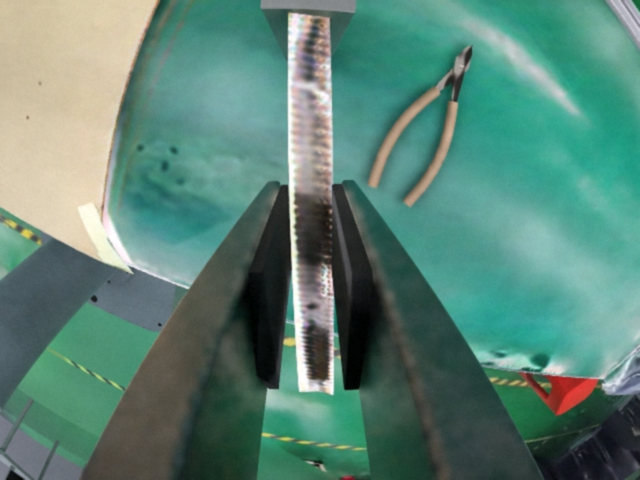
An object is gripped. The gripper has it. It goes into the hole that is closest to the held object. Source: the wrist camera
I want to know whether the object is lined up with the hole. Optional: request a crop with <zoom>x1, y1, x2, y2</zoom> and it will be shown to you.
<zoom>210, 0, 430, 220</zoom>
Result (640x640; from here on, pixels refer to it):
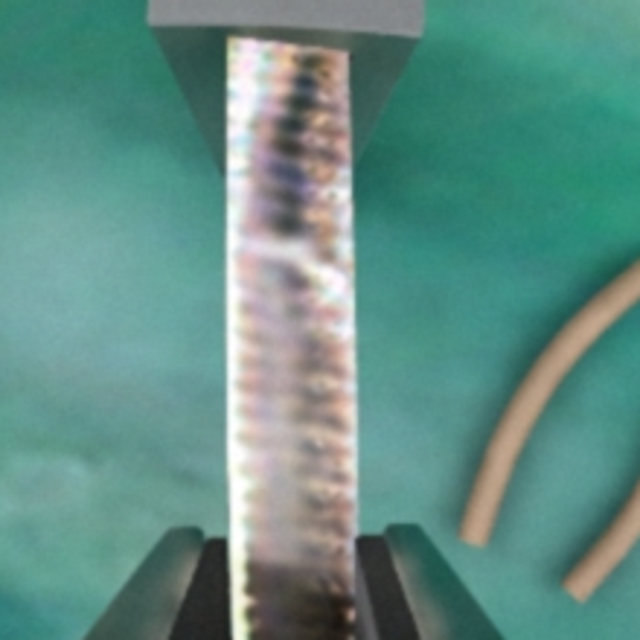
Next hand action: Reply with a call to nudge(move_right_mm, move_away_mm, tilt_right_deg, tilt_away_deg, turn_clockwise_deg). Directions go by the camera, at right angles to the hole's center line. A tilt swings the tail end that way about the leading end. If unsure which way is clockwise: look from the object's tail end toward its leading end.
nudge(0.5, 7.5, -3, 6, -5)
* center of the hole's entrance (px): [290, 57]
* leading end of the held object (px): [286, 45]
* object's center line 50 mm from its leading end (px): [288, 512]
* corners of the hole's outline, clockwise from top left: [228, 48], [352, 54], [349, 67], [231, 62]
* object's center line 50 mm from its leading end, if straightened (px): [261, 503]
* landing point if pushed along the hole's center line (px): [287, 37]
